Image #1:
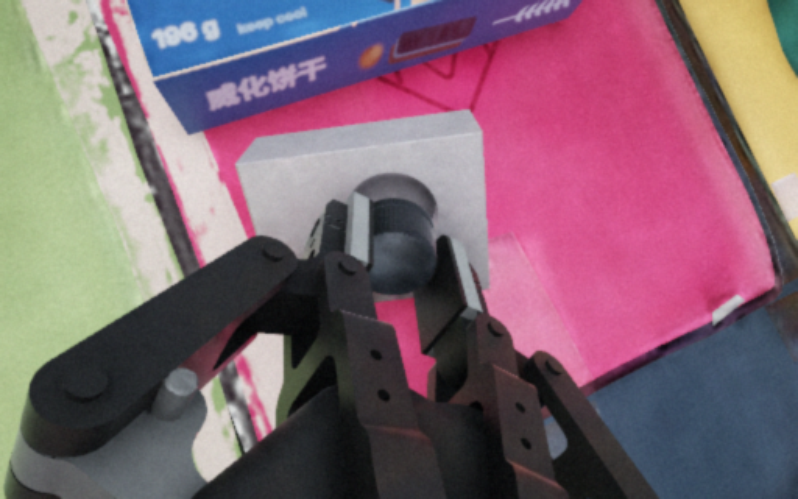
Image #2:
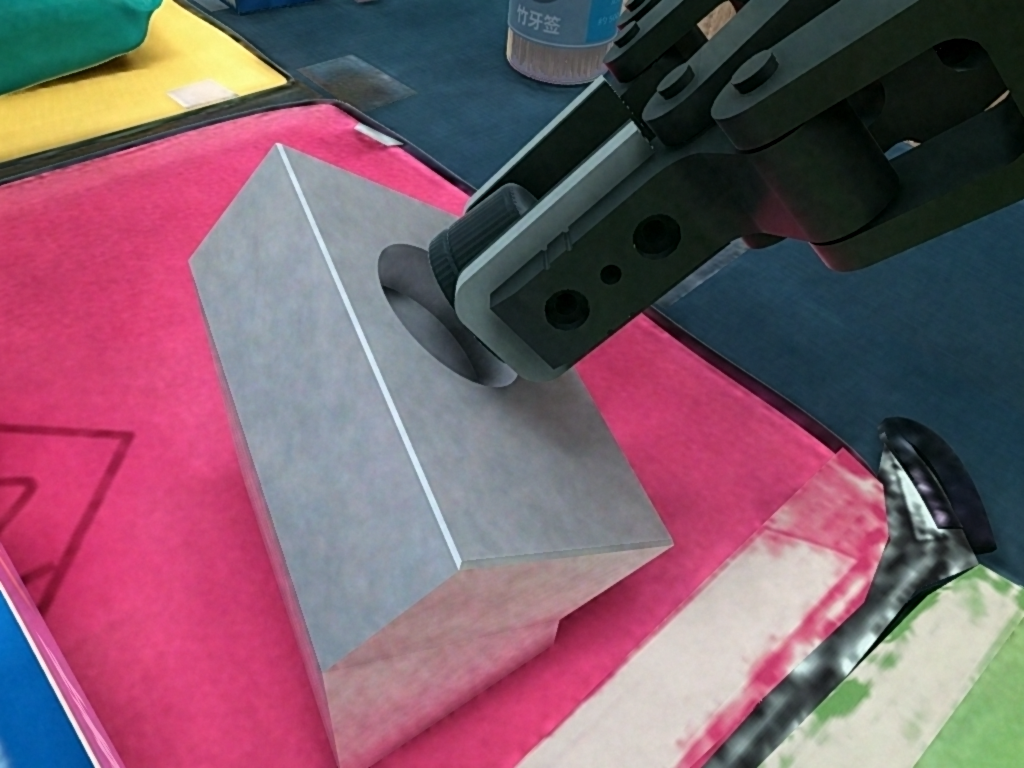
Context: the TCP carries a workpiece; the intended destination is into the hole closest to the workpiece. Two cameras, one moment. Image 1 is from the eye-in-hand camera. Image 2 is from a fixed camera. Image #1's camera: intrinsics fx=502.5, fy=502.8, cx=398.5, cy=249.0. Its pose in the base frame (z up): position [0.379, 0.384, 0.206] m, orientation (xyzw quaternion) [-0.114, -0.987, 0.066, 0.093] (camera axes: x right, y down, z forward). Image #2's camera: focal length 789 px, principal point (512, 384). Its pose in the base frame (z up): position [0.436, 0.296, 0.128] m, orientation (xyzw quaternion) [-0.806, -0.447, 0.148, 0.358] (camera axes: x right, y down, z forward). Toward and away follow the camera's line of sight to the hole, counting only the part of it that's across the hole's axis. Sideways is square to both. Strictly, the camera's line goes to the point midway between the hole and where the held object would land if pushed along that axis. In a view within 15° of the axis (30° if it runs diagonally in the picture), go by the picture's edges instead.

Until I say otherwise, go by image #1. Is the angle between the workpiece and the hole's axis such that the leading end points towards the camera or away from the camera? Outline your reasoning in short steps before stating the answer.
Leading end at (393, 231)
10 mm back along its center line: (393, 250)
If it were straight, that would be at (393, 245)
The difference has a component of 4.9 px away from the camera
At about 2.7 px/mm, that's 4.9 / 2.7 = 1.8 mm
Its tail end leans asin(1.8 / 10) = 10° that way, so its leading end points towards the camera
Final answer: Towards
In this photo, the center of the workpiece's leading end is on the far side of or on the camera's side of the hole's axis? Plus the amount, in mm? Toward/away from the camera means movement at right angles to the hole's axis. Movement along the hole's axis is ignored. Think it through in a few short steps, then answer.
Image #1: leading end at (393, 231), hole at (391, 217)
Image #2: leading end at (478, 305), hole at (452, 313)
Let g be the gap along the axis, d the offset away from image #1's camera, and s the offset to the right in image #1
s ≈ 0.6 mm
In image #1 it looks 4.9 mm out along the axis: 0.42 g + 0.91 d = 4.9
In image #2 it looks 4.4 mm out along the axis: 0.9 g + 0.32 d + 0.3 s = 4.4
Solving: g = 3.3 mm, d = 3.9 mm
Final answer: Far side, 3.9 mm
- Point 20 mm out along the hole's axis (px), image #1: (391, 244)
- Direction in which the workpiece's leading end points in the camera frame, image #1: [-0.01, -0.63, 0.78]
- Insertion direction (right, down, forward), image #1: [-0.02, -0.48, 0.88]
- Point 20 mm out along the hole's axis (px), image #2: (529, 237)
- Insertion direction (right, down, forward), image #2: [-0.67, 0.59, 0.44]
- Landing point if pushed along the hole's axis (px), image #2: (466, 316)
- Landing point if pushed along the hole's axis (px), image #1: (393, 227)
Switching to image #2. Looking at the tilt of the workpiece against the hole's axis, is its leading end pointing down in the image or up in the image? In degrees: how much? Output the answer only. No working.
Up, 7°
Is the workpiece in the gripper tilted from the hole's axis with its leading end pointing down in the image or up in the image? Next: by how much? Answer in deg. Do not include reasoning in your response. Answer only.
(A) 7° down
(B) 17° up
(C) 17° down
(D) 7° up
D
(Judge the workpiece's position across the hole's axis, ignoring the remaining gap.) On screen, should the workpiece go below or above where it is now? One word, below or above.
above
